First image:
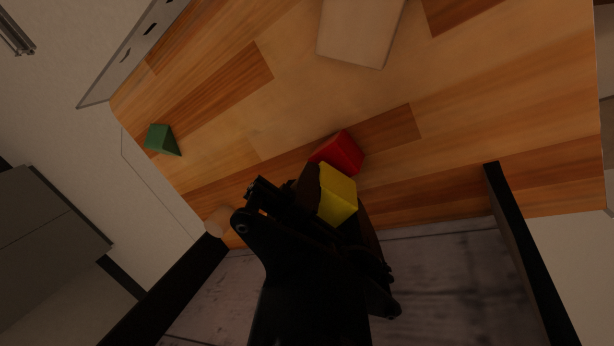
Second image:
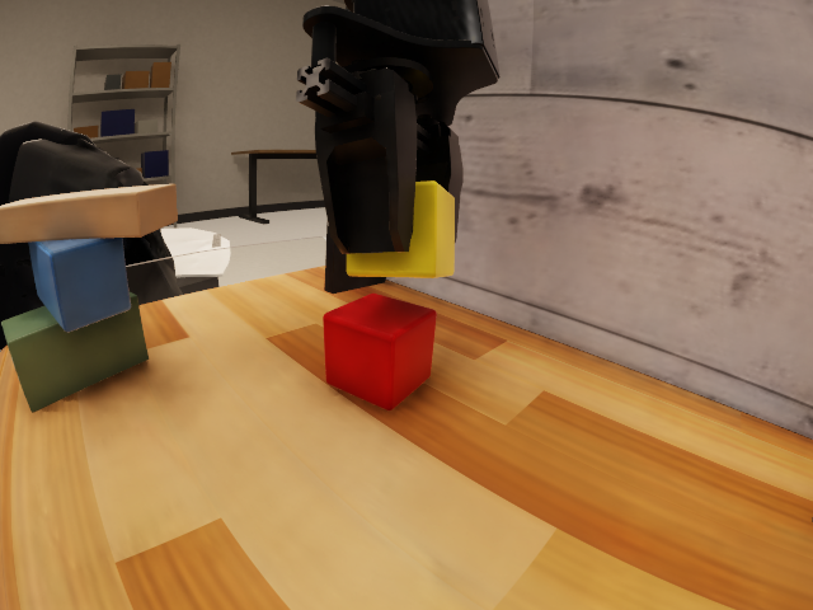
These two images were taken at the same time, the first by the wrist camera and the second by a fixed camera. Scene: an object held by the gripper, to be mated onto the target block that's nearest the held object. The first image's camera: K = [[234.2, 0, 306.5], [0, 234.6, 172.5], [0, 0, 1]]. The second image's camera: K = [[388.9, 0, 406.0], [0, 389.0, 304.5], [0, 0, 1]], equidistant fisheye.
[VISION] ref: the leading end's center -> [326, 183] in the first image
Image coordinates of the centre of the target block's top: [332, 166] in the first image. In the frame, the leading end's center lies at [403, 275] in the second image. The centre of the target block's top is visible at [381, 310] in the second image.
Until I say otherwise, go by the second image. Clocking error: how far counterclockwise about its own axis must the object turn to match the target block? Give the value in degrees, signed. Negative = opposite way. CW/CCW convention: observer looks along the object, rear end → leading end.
-13
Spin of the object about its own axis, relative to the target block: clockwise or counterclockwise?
counterclockwise
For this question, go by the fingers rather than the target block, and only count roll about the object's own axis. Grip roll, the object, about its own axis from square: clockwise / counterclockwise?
counterclockwise
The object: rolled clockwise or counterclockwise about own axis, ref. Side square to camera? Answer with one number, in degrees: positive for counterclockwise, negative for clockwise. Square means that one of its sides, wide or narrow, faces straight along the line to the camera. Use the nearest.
-18
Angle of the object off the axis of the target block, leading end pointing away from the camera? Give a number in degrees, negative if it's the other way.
-15
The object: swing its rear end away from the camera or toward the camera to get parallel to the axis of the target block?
toward
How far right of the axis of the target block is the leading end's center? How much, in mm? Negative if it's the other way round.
7
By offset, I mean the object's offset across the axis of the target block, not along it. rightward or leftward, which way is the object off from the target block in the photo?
rightward
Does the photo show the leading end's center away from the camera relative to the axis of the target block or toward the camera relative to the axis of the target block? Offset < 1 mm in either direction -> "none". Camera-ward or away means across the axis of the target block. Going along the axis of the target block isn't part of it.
away
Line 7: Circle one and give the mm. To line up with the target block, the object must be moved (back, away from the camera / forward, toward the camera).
Forward, toward the camera, 2 mm
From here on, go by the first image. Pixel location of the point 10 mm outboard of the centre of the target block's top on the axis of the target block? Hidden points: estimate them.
[328, 173]
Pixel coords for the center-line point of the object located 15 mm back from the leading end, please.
[326, 197]
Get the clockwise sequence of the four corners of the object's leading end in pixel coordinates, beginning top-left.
[322, 159], [356, 181], [330, 205], [298, 186]
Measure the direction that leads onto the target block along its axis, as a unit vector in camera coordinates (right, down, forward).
[0.35, -0.52, 0.78]
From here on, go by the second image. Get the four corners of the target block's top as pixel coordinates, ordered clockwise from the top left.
[321, 312], [372, 291], [438, 308], [393, 336]
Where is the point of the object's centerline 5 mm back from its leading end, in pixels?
[403, 261]
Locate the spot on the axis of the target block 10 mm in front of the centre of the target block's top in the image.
[382, 283]
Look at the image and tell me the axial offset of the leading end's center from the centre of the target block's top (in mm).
13
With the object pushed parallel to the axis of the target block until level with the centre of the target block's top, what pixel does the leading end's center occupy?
[401, 310]
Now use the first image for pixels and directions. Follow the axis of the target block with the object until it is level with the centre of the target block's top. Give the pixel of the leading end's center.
[331, 174]
